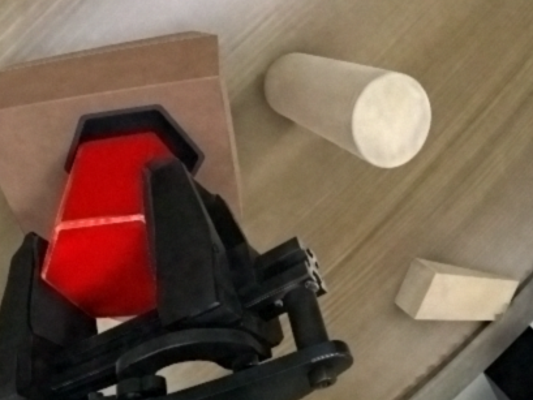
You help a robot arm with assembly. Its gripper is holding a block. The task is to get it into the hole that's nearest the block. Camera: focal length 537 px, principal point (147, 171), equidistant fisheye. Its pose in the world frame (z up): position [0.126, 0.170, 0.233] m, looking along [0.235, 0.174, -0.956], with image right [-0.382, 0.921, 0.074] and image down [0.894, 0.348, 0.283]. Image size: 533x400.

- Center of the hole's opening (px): (132, 162)
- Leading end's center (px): (128, 184)
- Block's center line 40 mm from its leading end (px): (114, 274)
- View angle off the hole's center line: 39.4 degrees
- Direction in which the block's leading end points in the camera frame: [0.07, -0.57, 0.82]
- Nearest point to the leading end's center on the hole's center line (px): (129, 179)
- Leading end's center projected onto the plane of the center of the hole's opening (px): (131, 167)
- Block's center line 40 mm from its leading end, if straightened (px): (110, 281)
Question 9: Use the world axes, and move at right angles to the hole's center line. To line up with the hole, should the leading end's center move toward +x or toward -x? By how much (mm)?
-x, 2 mm
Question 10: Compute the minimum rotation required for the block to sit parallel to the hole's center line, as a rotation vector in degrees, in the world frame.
[0, 5, 0]
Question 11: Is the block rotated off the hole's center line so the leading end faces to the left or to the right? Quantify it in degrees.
Left, 0.9 degrees
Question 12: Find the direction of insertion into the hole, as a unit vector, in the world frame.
[-0.43, 0.00, -0.90]
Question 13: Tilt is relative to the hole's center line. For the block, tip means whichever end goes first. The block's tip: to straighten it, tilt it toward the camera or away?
Toward, by 4.9°.
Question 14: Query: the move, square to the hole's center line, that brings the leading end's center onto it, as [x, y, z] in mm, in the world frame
[-2.1, -0.4, 1.0]
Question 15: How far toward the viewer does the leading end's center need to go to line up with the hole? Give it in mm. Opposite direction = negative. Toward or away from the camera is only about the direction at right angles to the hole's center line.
+2
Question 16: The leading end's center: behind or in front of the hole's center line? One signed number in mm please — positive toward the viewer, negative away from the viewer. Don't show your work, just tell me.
-2
